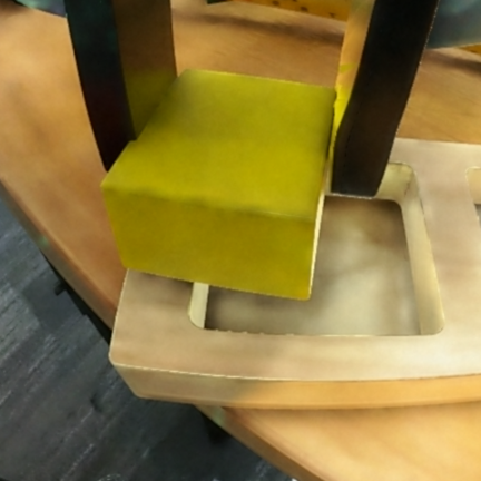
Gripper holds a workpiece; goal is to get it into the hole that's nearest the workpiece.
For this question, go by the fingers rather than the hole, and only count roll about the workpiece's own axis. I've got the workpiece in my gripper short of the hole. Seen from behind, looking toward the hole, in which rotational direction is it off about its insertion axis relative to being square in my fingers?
Clockwise
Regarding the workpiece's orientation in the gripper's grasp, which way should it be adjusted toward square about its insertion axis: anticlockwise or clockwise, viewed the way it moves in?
Anticlockwise
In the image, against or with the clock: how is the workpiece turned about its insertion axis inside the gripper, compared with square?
with the clock
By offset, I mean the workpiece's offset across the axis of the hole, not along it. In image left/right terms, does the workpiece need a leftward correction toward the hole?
No
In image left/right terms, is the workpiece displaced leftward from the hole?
Yes
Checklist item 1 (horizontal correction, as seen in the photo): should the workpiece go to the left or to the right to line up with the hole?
Right
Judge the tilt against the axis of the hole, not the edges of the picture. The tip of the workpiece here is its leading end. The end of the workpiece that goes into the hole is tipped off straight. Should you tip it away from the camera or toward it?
away
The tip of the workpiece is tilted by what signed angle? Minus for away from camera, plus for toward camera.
+6°
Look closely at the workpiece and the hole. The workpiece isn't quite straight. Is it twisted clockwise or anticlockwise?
clockwise
